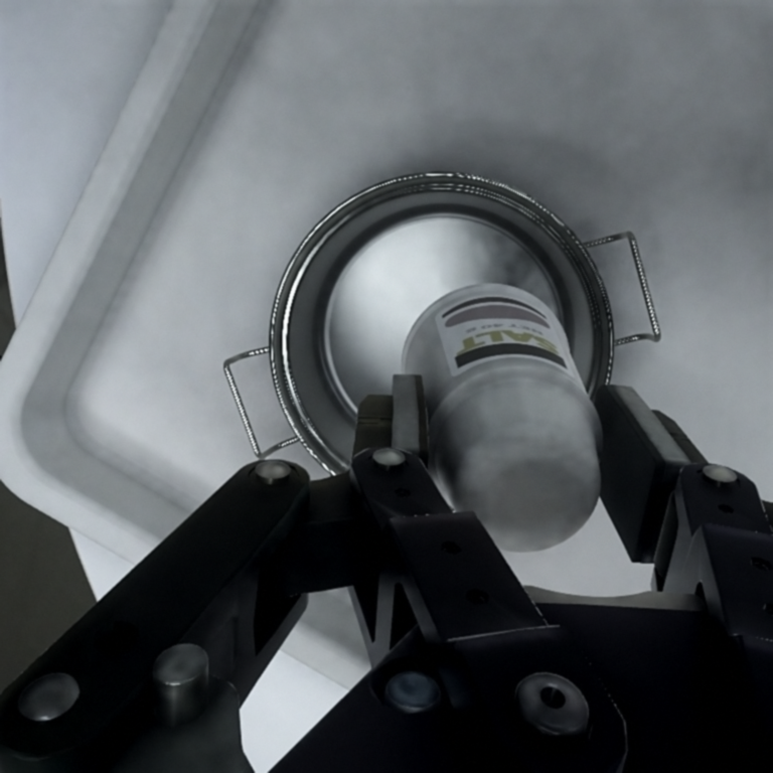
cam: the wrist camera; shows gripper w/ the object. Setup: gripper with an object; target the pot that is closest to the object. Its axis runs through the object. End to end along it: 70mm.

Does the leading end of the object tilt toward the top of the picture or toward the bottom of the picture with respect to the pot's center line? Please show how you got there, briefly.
Leading end at (484, 363)
50 mm back along its center line: (512, 449)
If it were straight, that would be at (490, 396)
The difference has a component of 54.1 px toward the bottom of the picture
At about 4.64 px/mm, that's 54.1 / 4.64 = 11.7 mm
Its back end leans asin(11.7 / 50) = 14° that way, so its leading end points toward the top of the picture
So: Up
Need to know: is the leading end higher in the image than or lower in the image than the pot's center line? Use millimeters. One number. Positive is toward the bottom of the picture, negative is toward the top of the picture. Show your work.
Leading end at (484, 363), pot at (437, 349)
Gap along the axis ≈ 8.7 mm
Pushed straight in, it lands at (483, 359)
Its miss has a component of 9.1 px toward the bottom of the picture
Scale that way ≈ 3.46 px/mm
Offset = 9.1 / 3.46 = 2.6 mm
So: +2.6
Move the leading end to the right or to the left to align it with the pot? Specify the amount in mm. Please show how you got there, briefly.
Leading end at (484, 363), pot at (437, 349)
Gap along the axis ≈ 8.7 mm
Pushed straight in, it lands at (483, 359)
Its miss has a component of 46.4 px to the right
Scale that way ≈ 3.5 px/mm
Offset = 46.4 / 3.5 = 13.3 mm
So: 13.3 mm left
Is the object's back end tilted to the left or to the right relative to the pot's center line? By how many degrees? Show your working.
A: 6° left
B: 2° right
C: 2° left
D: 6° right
Leading end at (484, 363)
50 mm back along its center line: (512, 449)
If it were straight, that would be at (490, 396)
The difference has a component of 24.4 px to the right
At about 4.8 px/mm, that's 24.4 / 4.8 = 5.1 mm
Its back end leans asin(5.1 / 50) = 6° that way, so its leading end points to the left
So: D
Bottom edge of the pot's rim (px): (435, 510)
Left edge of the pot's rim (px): (273, 347)
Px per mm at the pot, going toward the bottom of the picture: 3.5
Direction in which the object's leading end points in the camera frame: [0.00, -0.39, 0.92]
